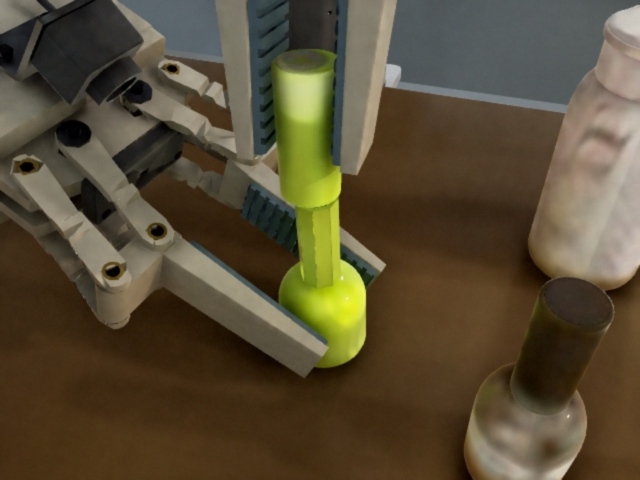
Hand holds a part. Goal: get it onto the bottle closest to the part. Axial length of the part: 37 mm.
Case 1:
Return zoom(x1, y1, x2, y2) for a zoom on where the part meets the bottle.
zoom(170, 20, 440, 290)
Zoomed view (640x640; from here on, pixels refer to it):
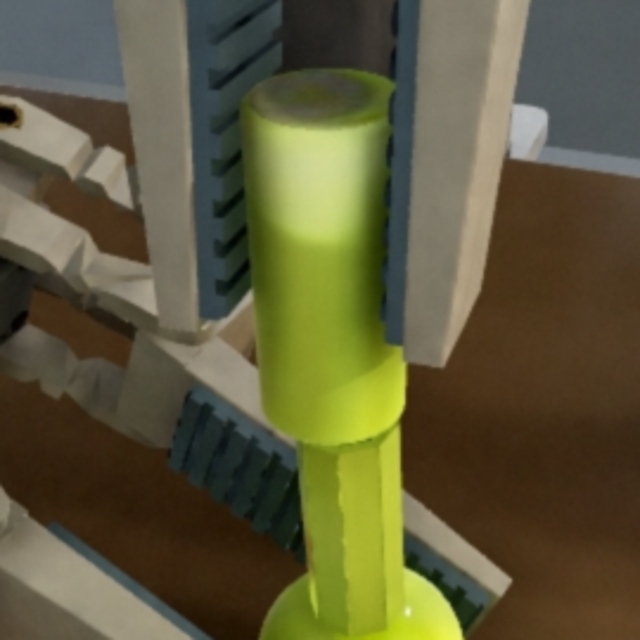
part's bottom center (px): (333, 405)
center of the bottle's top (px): (345, 419)
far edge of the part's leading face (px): (330, 366)
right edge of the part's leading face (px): (405, 403)
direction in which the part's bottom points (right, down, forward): [0.01, 0.77, 0.64]
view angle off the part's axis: 55°
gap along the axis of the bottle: 5.2 mm
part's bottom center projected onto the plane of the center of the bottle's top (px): (335, 440)
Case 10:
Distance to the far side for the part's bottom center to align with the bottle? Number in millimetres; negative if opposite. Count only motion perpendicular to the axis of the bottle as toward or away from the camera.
3.8
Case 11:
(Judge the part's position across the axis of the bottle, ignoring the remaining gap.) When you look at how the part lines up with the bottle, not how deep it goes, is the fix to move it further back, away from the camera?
Yes
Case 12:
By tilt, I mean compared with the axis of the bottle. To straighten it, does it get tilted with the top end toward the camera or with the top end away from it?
Top toward
